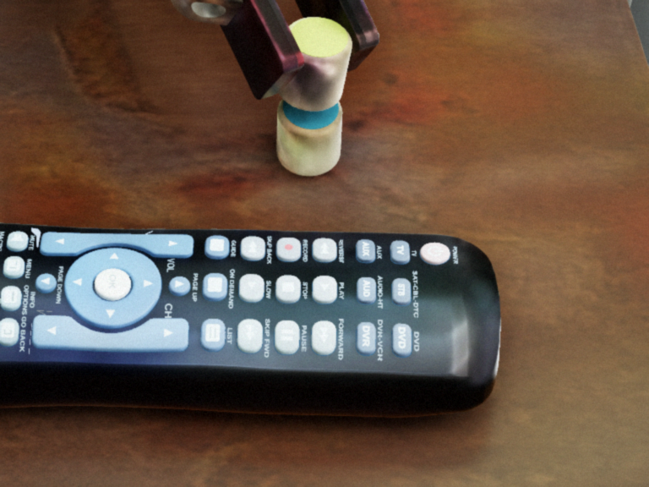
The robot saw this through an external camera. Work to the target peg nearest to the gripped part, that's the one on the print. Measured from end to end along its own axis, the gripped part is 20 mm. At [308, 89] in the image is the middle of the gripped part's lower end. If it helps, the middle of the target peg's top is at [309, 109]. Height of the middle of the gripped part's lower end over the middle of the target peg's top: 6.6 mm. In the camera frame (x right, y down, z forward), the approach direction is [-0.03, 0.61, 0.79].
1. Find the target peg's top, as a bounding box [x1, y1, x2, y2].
[277, 85, 342, 134]
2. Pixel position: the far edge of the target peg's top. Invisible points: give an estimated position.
[310, 85]
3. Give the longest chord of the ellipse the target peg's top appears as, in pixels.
65 px
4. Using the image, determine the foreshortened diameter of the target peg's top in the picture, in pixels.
49 px
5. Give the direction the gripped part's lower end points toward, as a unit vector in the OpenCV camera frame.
[-0.15, 0.69, 0.71]
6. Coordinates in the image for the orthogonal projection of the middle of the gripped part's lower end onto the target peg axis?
[310, 94]
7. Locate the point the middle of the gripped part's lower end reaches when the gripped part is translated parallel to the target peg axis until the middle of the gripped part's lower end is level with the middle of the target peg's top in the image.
[308, 105]
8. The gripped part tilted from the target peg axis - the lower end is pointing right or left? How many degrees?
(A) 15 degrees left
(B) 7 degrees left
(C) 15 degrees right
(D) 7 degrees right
B
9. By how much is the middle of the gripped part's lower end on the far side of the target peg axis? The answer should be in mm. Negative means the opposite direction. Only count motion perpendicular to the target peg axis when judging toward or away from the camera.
1.6
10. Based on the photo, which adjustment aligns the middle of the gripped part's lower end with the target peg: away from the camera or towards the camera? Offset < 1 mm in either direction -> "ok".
Towards
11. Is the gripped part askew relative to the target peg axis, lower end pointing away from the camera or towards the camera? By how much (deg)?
Towards, 7 degrees
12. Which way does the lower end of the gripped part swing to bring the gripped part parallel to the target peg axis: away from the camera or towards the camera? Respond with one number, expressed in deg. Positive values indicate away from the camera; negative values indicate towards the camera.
7
